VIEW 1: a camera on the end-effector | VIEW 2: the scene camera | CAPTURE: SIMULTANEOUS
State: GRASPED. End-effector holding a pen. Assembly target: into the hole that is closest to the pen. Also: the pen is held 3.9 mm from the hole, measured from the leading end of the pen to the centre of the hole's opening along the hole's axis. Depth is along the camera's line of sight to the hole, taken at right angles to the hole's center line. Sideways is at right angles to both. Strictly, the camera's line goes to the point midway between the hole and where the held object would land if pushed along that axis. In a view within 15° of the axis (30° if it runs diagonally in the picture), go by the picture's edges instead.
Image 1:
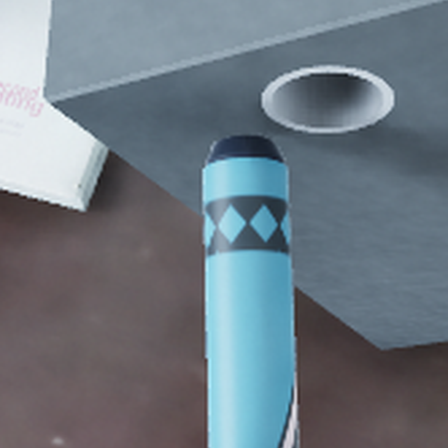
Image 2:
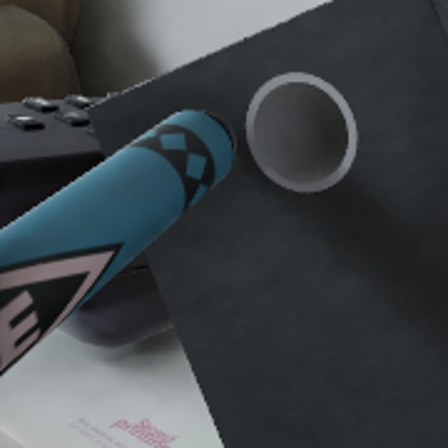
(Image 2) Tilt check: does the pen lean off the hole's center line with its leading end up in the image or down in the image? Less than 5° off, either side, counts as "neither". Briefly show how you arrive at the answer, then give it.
Leading end at (212, 136)
20 mm back along its center line: (83, 236)
If it were straight, that would be at (71, 197)
The difference has a component of 41.0 px down in the image
At about 12.7 px/mm, that's 41.0 / 12.7 = 3.2 mm
Its rear end leans asin(3.2 / 20) = 9° that way, so its leading end points up in the image
Final answer: up

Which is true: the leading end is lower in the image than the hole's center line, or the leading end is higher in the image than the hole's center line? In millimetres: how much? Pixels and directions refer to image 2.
higher, 3.6 mm

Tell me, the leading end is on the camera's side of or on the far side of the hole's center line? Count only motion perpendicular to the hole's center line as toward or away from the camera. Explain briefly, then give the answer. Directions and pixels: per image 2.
Image 2: leading end at (212, 136), hole at (300, 133)
Image 1: leading end at (244, 139), hole at (327, 101)
Let g be the gap along the axis, d the offset away from image 2's camera, and s the offset downward in image 2
s ≈ -3.6 mm
In image 2 it looks 8.0 mm out along the axis: 0.5 g + 0.87 d + 0.04 s = 8.0
In image 1 it looks 3.4 mm out along the axis: 0.87 g + 0.22 d + 0.44 s = 3.4
Solving: g = 3.9 mm, d = 7.1 mm
Final answer: far side
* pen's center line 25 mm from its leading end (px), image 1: (252, 405)
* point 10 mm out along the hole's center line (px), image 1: (329, 196)
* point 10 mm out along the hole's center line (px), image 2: (251, 158)
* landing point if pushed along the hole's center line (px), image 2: (232, 127)
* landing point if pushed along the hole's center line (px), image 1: (244, 103)

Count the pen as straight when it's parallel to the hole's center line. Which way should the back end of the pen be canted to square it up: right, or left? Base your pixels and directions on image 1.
It should be canted left.

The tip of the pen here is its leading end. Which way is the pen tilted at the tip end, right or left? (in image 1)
Left

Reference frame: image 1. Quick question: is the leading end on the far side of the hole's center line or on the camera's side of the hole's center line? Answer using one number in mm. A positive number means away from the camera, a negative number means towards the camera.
+0.3
